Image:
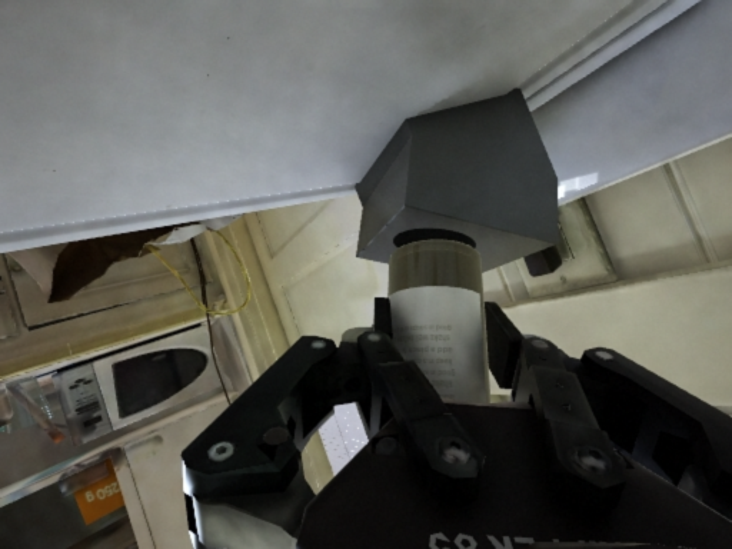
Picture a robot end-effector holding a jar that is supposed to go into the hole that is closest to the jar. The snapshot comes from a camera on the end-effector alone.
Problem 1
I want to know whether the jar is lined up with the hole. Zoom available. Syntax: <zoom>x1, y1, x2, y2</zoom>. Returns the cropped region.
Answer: <zoom>290, 80, 600, 390</zoom>
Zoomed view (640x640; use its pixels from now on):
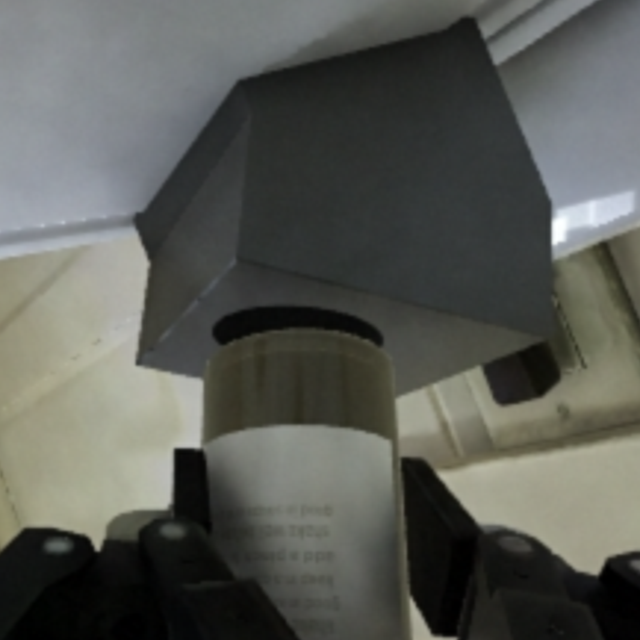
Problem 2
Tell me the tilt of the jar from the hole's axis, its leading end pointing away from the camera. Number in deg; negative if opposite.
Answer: +5
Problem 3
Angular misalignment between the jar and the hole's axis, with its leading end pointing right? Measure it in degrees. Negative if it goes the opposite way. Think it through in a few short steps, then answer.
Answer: Leading end at (296,365)
50 mm back along its center line: (300,583)
If it were straight, that would be at (278,583)
The difference has a component of 20.9 px right
At about 4.78 px/mm, that's 20.9 / 4.78 = 4.4 mm
Its tail end leans asin(4.4 / 50) = 5° that way, so its leading end points left
Answer: -5
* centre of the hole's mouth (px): (295,339)
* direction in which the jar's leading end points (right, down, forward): [0.05, -0.94, 0.35]
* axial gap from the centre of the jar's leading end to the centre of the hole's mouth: 16.1 mm
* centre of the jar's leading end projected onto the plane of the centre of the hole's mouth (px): (301,302)
